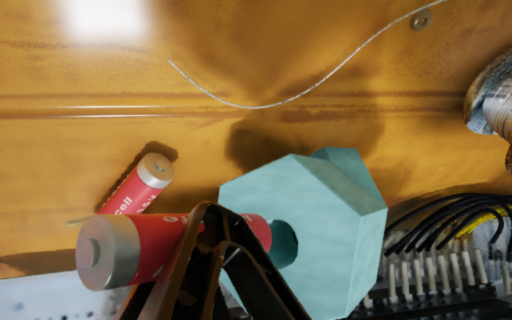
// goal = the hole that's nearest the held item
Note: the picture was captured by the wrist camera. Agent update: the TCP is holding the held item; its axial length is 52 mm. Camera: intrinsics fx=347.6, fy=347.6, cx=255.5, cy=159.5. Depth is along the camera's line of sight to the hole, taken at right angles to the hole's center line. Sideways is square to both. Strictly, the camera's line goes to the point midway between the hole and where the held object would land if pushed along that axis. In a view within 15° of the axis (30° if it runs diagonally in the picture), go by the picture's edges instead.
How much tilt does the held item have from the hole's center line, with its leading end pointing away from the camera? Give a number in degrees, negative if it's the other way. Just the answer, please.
-6
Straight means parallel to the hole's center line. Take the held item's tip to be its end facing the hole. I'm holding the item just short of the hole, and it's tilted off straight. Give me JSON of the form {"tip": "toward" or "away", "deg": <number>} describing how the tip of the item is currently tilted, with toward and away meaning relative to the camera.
{"tip": "toward", "deg": 6}
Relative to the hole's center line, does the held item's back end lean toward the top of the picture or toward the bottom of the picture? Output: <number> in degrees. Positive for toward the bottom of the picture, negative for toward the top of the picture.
-6
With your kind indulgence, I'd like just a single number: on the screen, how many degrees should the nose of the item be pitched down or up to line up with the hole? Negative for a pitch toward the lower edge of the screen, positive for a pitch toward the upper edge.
+6°
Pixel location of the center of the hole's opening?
[275, 243]
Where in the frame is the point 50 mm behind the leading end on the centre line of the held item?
[94, 252]
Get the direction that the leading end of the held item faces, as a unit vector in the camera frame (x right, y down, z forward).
[0.60, 0.12, 0.79]
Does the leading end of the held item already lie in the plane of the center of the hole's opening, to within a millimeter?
No
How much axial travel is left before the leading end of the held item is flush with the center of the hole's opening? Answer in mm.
12 mm
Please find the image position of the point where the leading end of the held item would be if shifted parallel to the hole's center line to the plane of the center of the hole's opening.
[272, 232]
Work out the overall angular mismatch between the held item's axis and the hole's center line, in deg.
8 degrees
